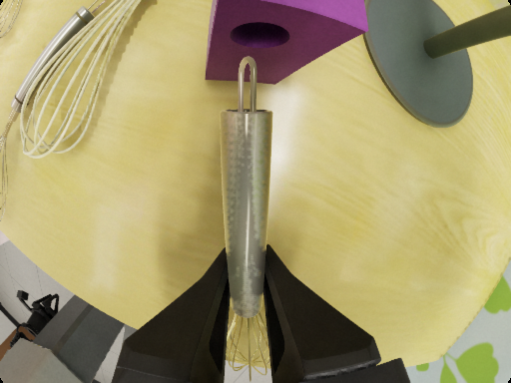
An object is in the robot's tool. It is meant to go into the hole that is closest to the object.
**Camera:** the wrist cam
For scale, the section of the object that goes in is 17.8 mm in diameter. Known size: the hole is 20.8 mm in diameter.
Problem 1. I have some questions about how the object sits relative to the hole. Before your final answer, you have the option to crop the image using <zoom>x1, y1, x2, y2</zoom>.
<zoom>100, 0, 370, 270</zoom>
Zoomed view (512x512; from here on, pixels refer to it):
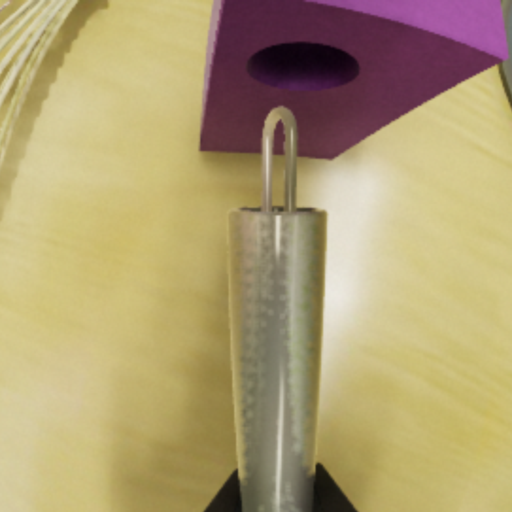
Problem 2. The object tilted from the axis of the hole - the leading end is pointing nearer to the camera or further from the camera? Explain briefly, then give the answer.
If it were straight, the object would be seen about 68° from end-on
It's seen about 79° from end-on
Its tail end leans 79 - 68 = 11° further from the camera, so its leading end points nearer to the camera
Answer: Nearer
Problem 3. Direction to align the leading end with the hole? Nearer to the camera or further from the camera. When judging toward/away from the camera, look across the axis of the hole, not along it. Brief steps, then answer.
Leading end at [279, 106], hole at [302, 69]
Gap along the axis ≈ 9.4 mm
Pushed straight in, it lands at [280, 61]
Its miss has a component of 7.2 px nearer to the camera
Scale that way ≈ 2.38 px/mm
Offset = 7.2 / 2.38 = 3.0 mm
Answer: Further
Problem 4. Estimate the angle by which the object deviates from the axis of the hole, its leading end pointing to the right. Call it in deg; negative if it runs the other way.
-1
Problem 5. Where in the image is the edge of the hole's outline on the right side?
[359, 72]
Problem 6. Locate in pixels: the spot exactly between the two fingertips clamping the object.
[277, 482]
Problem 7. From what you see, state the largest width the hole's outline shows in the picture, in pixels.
113
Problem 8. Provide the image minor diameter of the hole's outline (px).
48
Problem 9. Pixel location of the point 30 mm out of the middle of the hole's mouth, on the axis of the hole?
[299, 222]
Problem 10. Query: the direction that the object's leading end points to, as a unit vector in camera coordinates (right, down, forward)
[0.02, -0.91, -0.42]
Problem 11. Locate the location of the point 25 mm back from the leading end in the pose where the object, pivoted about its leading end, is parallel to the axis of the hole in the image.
[275, 245]
